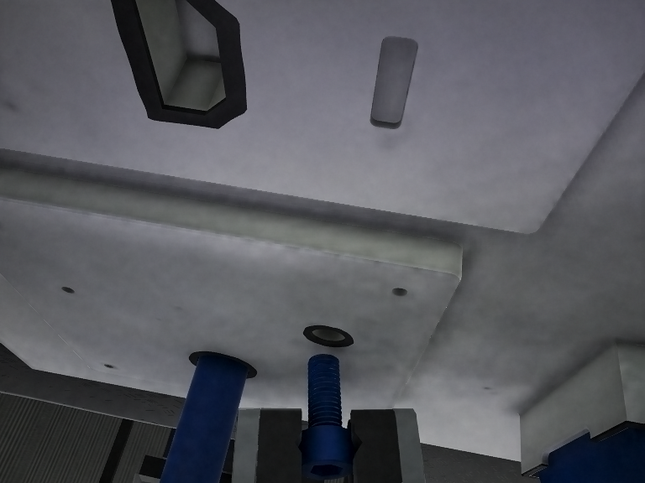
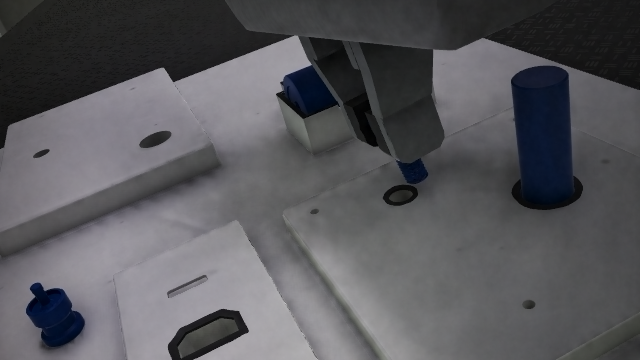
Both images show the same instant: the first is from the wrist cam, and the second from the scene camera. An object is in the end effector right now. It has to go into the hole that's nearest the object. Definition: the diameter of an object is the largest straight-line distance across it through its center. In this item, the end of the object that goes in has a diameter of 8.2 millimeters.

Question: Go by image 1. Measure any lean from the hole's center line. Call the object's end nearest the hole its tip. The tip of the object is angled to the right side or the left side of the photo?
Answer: It is angled to the left side.
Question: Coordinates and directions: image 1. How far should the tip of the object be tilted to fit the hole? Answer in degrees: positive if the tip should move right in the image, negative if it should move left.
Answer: +10.5°
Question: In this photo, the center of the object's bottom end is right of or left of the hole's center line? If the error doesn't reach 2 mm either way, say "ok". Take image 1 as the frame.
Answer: ok
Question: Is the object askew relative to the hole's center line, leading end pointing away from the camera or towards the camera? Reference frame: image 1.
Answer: away
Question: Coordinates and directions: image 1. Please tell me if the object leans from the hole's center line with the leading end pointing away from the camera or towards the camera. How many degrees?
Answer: 10.5° away
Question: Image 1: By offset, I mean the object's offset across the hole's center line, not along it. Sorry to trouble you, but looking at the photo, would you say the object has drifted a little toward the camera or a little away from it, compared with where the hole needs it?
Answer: away
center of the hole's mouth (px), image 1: (328, 336)
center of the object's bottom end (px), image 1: (323, 361)
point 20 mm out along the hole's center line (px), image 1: (313, 415)
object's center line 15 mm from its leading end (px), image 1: (325, 415)
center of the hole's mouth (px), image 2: (400, 194)
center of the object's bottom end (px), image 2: (417, 178)
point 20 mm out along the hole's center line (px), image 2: (389, 147)
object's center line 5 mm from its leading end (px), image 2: (411, 166)
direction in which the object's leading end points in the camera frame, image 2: [0.47, 0.80, 0.37]
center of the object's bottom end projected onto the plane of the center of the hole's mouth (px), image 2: (419, 186)
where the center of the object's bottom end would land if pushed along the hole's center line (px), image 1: (325, 348)
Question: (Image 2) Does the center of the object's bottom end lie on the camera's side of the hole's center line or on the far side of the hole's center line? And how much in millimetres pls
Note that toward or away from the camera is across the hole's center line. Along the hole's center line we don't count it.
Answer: 2.8 mm to the far side
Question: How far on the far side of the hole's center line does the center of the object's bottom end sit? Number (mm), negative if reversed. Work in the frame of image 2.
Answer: +2.8
